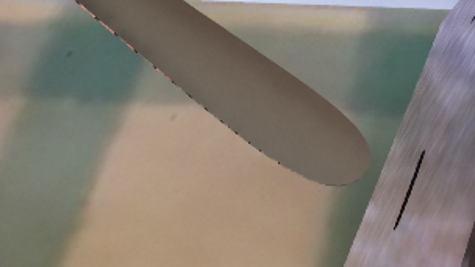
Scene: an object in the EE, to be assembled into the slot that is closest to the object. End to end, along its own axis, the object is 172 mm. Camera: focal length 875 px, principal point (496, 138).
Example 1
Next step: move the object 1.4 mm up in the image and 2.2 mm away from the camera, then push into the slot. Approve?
Not yet. That move goes the wrong way. Swing the object's tail end 8° down in the image and 12° towards the camera, pivoting on its leading end. Move the object 1.4 mm up in the image and 2.2 mm towards the camera. Then push it straight in.
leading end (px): (363, 173)
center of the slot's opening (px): (410, 187)
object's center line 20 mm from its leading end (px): (263, 102)
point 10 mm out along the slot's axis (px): (356, 159)
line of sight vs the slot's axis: 78°
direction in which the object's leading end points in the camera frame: [0.81, 0.58, 0.05]
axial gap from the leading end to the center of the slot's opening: 7.7 mm
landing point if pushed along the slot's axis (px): (404, 194)
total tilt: 14°
